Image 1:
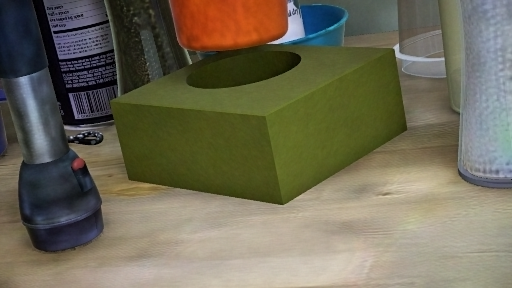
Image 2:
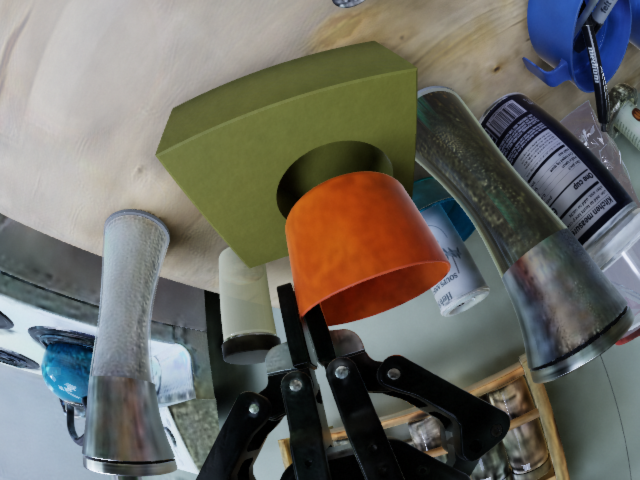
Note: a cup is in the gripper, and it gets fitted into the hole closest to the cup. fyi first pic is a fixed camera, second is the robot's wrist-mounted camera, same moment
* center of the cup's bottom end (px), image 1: (234, 42)
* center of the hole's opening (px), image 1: (243, 69)
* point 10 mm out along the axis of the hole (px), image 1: (240, 53)
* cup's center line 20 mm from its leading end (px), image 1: (229, 8)
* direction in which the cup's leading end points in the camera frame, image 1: [0.12, 0.96, 0.24]
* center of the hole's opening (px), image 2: (337, 191)
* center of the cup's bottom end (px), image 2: (344, 210)
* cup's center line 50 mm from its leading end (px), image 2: (378, 298)
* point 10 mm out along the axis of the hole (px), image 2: (342, 203)
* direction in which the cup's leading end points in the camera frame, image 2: [-0.27, -0.84, 0.47]
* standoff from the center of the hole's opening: 18.0 mm
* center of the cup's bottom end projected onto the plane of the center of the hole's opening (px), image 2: (335, 187)
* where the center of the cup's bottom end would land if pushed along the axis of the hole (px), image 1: (240, 71)
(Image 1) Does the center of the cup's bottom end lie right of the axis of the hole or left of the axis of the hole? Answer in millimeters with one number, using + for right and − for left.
-2.1
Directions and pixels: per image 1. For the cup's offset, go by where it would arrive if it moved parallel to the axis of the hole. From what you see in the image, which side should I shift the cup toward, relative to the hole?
The right
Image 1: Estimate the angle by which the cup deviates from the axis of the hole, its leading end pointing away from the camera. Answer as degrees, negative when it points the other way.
-5
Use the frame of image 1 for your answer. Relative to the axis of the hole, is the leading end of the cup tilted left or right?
left
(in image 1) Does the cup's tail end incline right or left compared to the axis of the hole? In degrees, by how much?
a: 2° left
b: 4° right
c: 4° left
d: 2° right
b
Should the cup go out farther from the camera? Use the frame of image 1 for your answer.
Yes
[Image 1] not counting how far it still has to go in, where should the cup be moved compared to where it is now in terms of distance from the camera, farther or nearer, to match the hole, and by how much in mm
farther, 2.9 mm
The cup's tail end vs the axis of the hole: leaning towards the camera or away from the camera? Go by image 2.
away
